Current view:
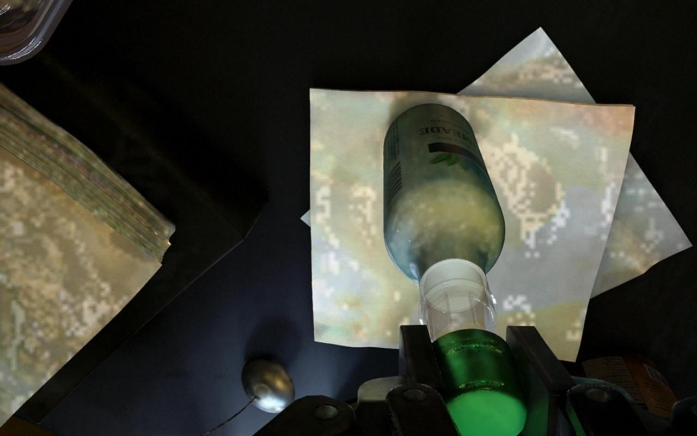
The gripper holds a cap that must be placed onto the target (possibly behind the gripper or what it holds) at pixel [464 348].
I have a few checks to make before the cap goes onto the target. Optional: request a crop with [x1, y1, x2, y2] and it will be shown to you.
[370, 216, 590, 436]
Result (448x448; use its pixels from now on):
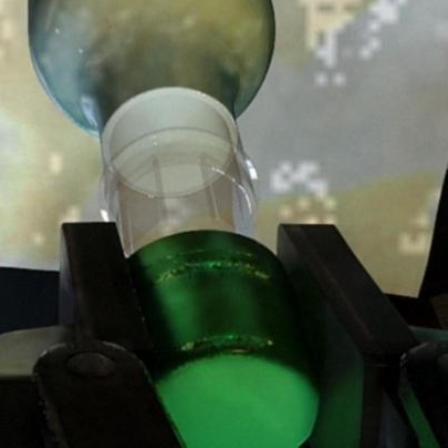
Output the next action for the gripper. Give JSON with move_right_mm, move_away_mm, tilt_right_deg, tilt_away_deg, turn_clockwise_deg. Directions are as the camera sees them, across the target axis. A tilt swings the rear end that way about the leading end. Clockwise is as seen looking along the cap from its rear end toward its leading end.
{"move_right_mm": 0.3, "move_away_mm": 7.6, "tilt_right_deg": -3, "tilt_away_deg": -4, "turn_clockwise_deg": 0}
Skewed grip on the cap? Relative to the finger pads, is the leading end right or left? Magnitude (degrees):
1.4° left
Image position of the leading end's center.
x=195, y=297
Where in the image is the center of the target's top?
x=192, y=270
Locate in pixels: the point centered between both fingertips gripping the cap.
x=193, y=287
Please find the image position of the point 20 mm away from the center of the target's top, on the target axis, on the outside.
x=210, y=372
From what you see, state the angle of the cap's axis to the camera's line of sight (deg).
47.2
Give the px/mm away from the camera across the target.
5.2
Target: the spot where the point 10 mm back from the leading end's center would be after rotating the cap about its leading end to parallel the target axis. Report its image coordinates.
x=204, y=352
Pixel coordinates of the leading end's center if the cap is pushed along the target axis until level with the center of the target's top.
x=184, y=230
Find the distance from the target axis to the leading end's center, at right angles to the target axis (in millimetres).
7.7
